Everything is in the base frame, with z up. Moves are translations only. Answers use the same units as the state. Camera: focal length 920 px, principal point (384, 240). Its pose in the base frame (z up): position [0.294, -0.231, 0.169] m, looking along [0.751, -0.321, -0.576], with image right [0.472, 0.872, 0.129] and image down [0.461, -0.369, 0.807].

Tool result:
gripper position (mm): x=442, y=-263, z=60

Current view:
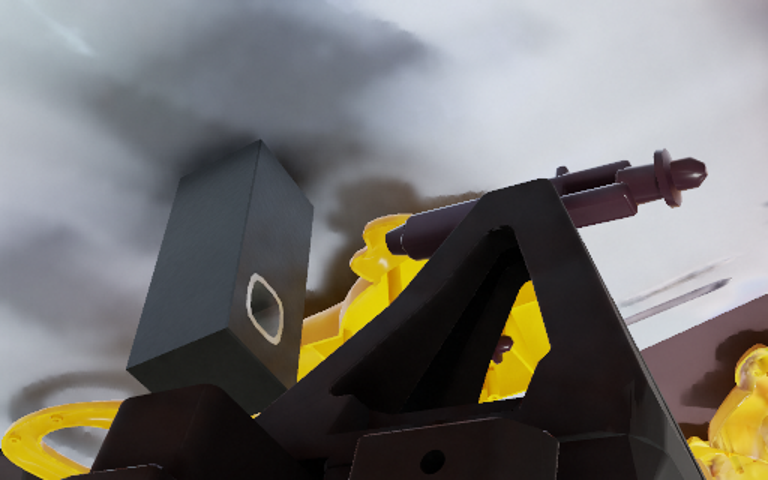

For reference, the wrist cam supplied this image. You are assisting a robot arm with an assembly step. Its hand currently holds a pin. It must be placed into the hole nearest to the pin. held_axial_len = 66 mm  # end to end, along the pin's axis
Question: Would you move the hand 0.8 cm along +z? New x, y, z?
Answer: x=442, y=-263, z=68

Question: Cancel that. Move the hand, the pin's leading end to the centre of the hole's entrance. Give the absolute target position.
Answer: x=446, y=-298, z=60
